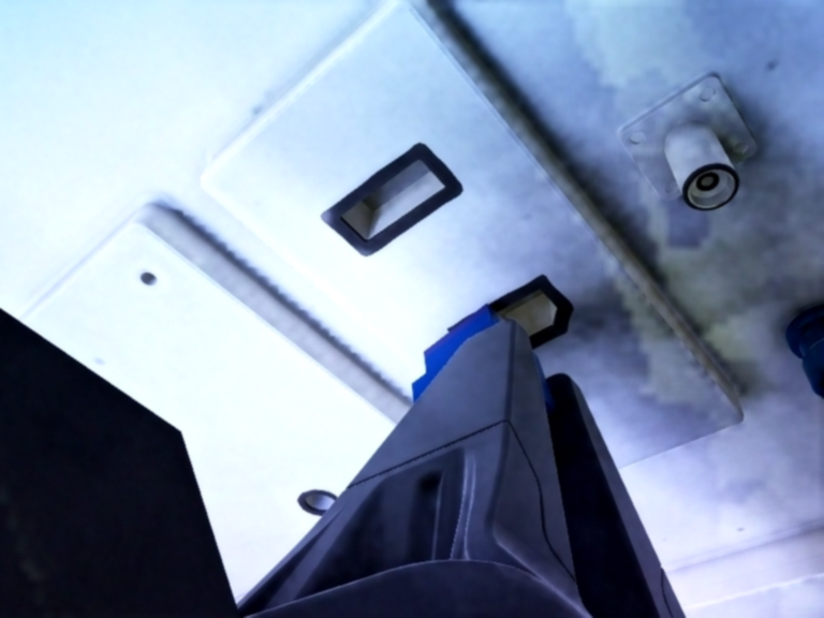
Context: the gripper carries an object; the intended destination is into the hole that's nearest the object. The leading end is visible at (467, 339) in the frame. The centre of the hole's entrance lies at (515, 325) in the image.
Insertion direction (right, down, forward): [0.08, -0.66, 0.75]
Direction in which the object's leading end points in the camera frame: [-0.06, -0.54, 0.84]
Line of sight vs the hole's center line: 43°
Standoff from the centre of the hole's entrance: 3.1 mm
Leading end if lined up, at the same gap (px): (515, 335)
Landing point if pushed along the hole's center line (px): (467, 329)
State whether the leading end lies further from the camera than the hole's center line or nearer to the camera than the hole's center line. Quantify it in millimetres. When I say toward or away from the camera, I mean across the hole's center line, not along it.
0.9 mm further
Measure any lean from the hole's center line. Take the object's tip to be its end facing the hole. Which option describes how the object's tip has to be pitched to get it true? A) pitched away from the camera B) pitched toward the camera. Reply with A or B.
B
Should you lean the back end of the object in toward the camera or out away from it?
away
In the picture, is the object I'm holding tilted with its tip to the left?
Yes
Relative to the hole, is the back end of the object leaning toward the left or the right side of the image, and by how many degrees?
Toward the right side, 9 degrees
